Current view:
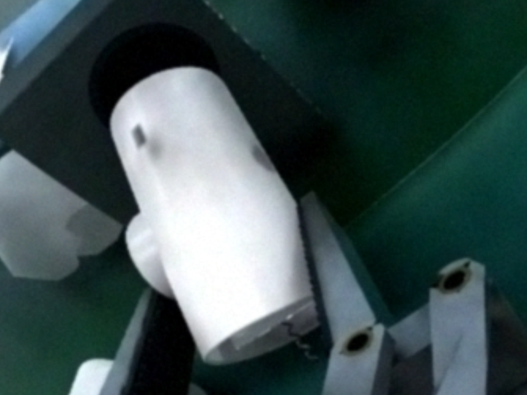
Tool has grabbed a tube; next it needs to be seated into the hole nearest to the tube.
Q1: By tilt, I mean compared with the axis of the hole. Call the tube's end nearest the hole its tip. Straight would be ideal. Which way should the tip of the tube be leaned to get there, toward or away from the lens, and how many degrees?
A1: Away from the lens, 22°
